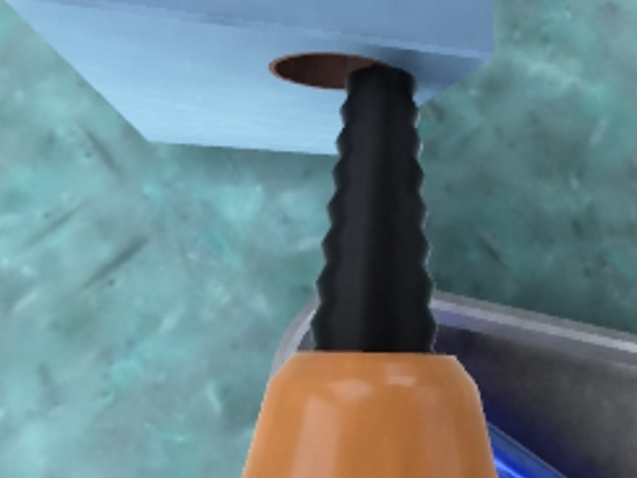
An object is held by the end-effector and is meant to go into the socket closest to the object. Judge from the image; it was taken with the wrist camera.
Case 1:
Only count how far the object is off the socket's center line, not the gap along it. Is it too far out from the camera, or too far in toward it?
Too far in toward the camera, 3 mm.

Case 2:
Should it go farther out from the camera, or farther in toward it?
Farther out from the camera, 3 mm.

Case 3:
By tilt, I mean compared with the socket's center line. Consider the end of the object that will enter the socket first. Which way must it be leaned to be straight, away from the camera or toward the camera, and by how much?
Toward the camera, 13.1°

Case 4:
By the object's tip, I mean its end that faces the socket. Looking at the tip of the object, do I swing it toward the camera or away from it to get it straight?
Toward

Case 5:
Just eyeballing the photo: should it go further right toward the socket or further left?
It should go further left.

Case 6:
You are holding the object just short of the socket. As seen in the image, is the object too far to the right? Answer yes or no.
Yes

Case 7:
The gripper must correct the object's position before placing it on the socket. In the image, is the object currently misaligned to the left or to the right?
To the right
